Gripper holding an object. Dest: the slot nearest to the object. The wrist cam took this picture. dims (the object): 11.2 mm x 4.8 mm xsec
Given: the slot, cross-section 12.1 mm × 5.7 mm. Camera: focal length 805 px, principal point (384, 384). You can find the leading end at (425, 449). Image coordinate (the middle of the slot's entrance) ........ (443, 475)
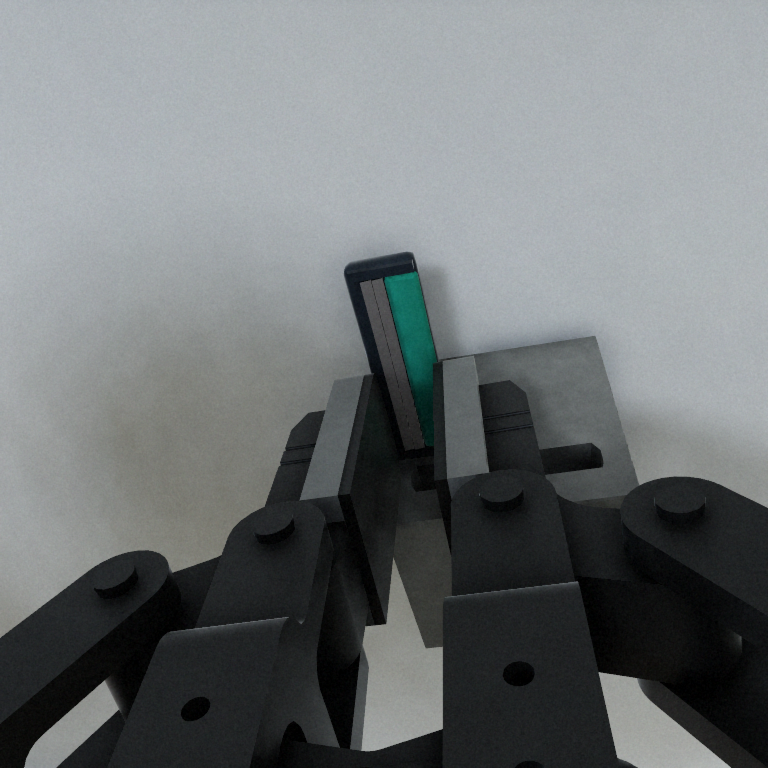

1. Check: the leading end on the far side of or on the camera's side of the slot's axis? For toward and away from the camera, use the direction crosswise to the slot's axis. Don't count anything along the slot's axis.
Far side
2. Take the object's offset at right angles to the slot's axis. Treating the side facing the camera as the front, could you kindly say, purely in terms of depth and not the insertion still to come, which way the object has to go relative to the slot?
Toward the front
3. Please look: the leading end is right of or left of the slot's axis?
Left
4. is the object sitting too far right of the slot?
no
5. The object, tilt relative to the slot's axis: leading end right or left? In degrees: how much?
0°
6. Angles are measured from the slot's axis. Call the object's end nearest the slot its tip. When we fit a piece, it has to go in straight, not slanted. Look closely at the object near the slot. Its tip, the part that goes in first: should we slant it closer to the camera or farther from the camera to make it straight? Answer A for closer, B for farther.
B
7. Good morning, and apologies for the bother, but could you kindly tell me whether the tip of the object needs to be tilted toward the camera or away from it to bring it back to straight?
Away
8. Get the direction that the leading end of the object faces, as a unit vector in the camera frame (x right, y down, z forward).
[0.22, 0.79, 0.58]
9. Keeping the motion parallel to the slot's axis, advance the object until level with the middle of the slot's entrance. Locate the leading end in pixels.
(429, 463)
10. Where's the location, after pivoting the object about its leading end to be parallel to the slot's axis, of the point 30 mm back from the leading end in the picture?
(395, 327)
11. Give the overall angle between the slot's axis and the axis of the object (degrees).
10°
